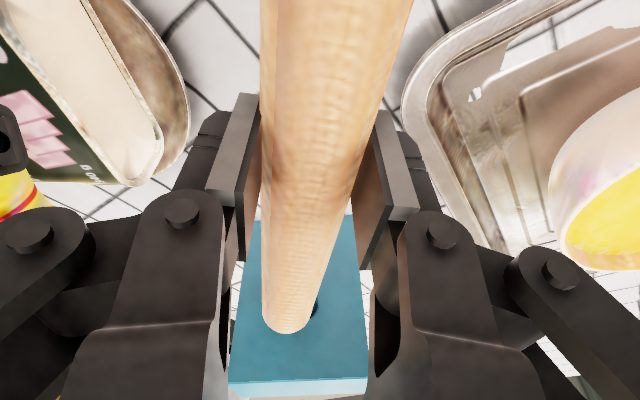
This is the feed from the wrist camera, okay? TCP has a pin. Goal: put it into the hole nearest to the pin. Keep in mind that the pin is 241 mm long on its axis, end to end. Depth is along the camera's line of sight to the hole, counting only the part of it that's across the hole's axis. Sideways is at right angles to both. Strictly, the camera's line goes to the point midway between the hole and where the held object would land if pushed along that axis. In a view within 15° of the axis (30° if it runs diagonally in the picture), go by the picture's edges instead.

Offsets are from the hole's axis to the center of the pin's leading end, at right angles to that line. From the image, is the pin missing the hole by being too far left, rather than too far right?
Yes
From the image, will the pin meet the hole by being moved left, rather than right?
No
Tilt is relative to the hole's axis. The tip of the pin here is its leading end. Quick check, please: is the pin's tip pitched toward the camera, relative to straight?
No
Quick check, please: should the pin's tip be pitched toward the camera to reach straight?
Yes
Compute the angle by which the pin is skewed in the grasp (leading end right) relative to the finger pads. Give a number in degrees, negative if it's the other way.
0
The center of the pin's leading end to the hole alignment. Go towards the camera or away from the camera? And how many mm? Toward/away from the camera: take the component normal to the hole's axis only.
Away, 14 mm
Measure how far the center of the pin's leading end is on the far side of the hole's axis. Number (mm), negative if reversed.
-14
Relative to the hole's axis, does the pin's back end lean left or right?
Right
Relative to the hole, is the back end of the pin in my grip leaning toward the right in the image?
Yes
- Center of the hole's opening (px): (296, 302)
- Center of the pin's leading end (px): (286, 310)
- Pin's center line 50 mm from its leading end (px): (294, 266)
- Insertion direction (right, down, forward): [0.08, 0.65, 0.75]
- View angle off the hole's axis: 25 degrees
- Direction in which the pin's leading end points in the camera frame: [-0.14, 0.63, 0.77]
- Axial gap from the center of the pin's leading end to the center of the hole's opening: 26 mm
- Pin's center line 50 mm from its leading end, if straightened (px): (268, 263)
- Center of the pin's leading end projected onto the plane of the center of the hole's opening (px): (293, 328)
